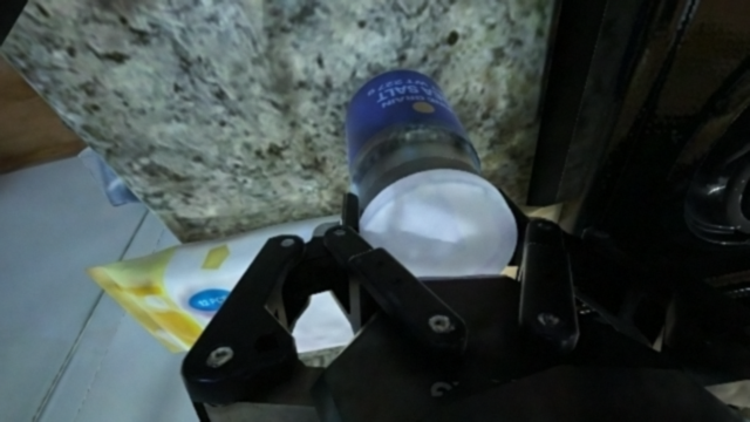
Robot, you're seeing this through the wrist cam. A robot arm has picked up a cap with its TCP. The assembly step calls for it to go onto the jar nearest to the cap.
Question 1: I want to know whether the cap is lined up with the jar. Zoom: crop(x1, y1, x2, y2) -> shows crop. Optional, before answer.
crop(330, 100, 560, 330)
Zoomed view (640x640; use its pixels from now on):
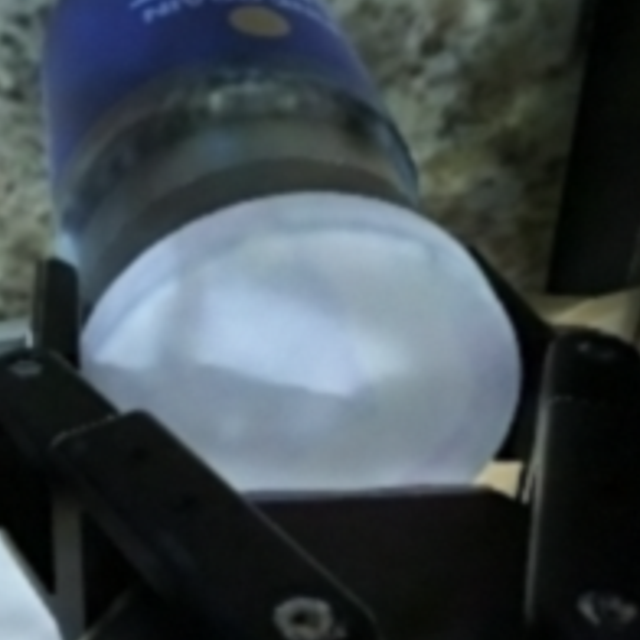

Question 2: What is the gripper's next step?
Swing the cap's back end 10° away from the camera, pivoting on its leading end. Move the cap 3 mm towards the camera. Then guide it straight on.

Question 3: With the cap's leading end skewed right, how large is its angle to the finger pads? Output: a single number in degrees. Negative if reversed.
0

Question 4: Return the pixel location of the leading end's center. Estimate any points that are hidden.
(282, 379)

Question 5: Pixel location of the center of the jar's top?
(257, 303)

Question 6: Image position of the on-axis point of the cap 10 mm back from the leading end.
(295, 422)

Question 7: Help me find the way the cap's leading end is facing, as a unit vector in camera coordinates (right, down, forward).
[-0.05, -0.56, 0.82]

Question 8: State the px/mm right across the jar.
6.1

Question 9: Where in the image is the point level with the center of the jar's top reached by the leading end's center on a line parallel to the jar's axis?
(261, 314)
